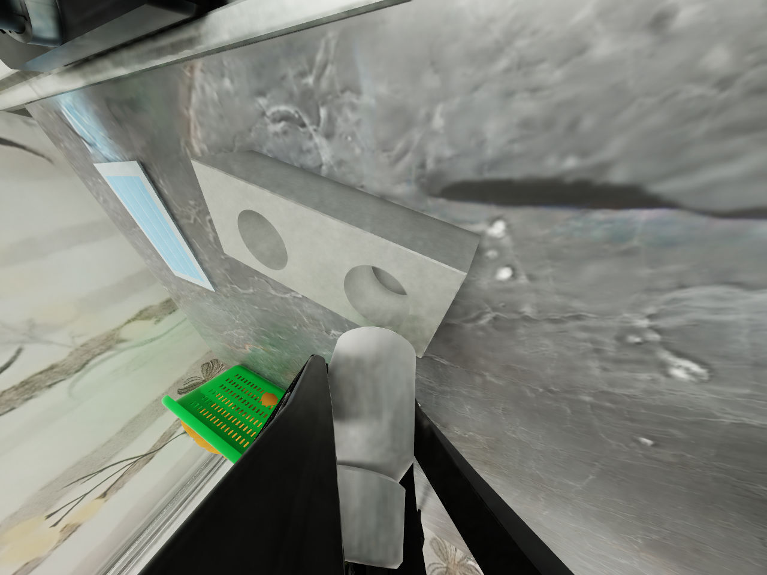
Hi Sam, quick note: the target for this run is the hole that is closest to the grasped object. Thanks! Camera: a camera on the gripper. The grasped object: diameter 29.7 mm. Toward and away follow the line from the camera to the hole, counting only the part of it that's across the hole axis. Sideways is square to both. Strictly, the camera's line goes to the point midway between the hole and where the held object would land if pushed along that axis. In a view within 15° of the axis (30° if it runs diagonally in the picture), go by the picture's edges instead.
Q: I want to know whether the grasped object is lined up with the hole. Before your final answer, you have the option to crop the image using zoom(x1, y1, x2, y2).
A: zoom(100, 155, 520, 575)
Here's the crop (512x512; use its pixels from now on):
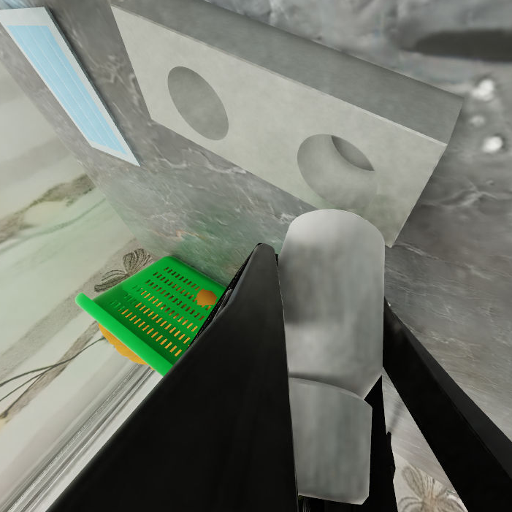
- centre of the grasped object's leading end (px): [336, 236]
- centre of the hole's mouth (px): [335, 174]
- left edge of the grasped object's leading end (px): [293, 219]
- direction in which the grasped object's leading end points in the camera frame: [0.13, -0.64, 0.75]
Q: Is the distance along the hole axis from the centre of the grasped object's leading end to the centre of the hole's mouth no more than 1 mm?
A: no
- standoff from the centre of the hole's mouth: 0.0182 m
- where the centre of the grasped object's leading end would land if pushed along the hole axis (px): [360, 198]
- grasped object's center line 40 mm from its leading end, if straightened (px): [246, 378]
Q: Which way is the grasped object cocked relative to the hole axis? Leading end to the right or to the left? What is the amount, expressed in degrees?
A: left, 18.8°
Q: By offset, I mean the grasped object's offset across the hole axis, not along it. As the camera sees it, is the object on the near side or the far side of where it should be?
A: the far side
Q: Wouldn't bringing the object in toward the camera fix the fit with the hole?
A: Yes
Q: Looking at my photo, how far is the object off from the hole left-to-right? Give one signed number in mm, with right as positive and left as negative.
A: +12.5 mm
